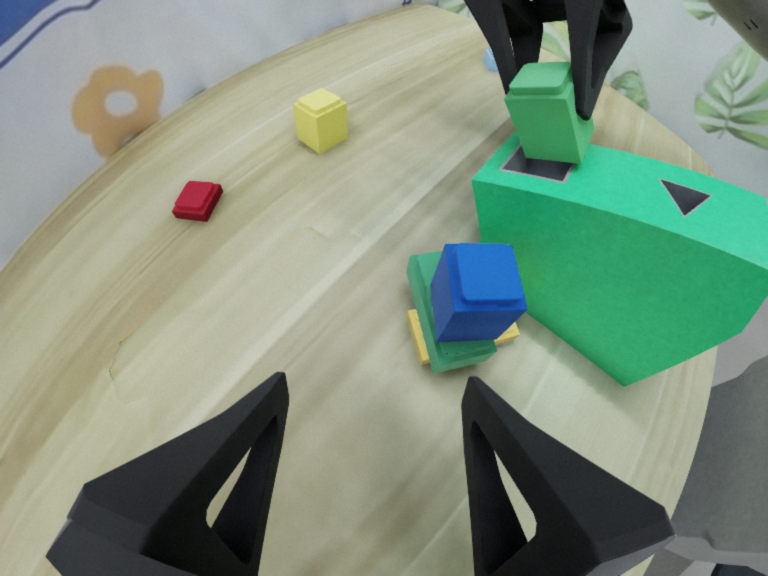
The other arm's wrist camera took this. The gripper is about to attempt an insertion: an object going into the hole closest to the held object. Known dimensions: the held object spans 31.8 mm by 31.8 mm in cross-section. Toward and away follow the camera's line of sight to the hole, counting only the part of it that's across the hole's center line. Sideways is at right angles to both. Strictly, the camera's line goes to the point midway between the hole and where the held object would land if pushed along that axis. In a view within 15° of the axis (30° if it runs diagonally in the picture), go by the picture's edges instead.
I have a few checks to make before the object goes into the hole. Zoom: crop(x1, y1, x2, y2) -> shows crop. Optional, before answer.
crop(500, 20, 680, 200)
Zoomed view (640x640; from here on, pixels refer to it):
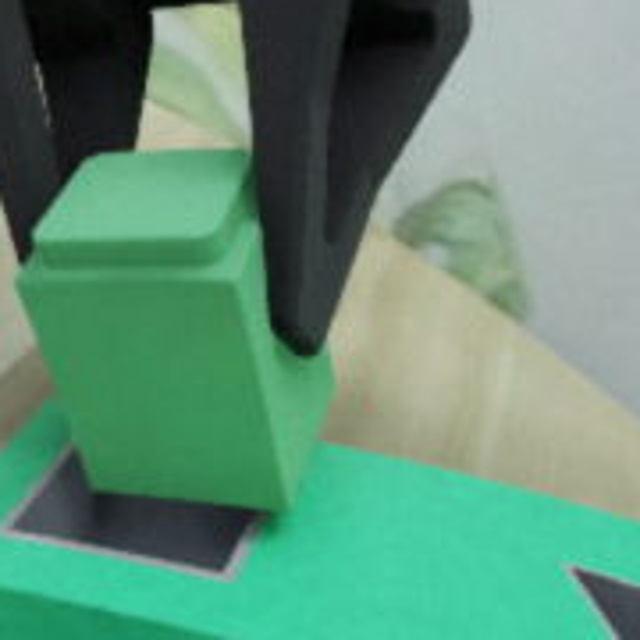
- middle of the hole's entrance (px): (149, 495)
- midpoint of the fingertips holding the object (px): (176, 335)
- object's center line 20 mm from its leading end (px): (188, 329)
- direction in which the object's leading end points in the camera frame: [0.51, 0.51, 0.69]
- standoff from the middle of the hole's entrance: 5 mm
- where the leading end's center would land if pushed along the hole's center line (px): (218, 467)

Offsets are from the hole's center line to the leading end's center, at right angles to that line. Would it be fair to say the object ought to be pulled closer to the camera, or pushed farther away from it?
pulled

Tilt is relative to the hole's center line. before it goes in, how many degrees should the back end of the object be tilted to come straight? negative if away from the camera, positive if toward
-9°

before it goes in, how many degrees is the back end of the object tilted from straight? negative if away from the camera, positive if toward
+9°

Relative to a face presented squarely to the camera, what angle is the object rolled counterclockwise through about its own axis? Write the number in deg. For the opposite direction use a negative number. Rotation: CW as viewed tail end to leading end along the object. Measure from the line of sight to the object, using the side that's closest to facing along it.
-25

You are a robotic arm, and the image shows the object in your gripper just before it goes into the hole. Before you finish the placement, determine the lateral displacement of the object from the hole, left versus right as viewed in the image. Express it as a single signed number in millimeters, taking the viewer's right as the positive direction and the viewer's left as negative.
+11 mm

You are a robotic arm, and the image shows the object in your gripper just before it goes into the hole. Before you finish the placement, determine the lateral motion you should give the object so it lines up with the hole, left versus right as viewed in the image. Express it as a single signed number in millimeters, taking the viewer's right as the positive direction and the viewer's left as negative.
-11 mm

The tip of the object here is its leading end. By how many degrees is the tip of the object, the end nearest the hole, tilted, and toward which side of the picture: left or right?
11° to the right
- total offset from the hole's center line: 15 mm
